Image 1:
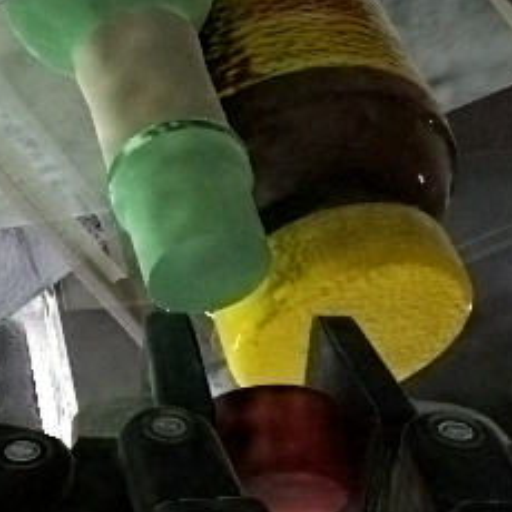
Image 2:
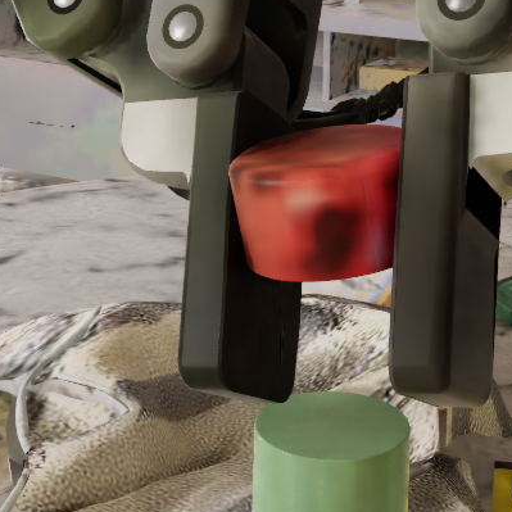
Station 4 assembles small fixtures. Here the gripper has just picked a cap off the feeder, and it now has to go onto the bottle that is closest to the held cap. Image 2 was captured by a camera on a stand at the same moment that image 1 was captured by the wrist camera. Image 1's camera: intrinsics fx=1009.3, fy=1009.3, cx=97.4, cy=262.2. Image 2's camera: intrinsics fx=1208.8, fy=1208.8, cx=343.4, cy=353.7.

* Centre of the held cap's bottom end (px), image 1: [261, 421]
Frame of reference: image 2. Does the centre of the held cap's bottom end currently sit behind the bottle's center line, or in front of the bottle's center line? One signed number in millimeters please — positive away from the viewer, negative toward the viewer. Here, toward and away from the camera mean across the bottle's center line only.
-4.0
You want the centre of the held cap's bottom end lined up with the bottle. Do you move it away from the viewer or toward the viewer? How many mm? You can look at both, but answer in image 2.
Away, 4.0 mm
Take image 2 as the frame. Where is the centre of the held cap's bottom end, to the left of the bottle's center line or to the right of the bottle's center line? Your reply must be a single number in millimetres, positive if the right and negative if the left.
0.3
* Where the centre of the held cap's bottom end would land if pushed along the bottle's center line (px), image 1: [216, 287]
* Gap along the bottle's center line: 26.8 mm
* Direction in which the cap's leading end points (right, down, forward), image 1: [-0.03, -0.80, 0.60]
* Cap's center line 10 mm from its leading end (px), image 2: [329, 172]
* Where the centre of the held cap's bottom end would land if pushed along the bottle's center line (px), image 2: [334, 436]
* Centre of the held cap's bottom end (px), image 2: [340, 248]
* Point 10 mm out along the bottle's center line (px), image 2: [334, 357]
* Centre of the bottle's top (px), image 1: [210, 274]
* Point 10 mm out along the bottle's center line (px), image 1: [225, 322]
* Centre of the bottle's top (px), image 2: [332, 423]
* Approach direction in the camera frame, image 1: [-0.18, -0.75, 0.63]
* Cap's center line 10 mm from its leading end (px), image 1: [269, 482]
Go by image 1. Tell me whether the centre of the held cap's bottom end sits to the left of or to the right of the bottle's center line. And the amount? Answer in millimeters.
Right, 0.4 mm
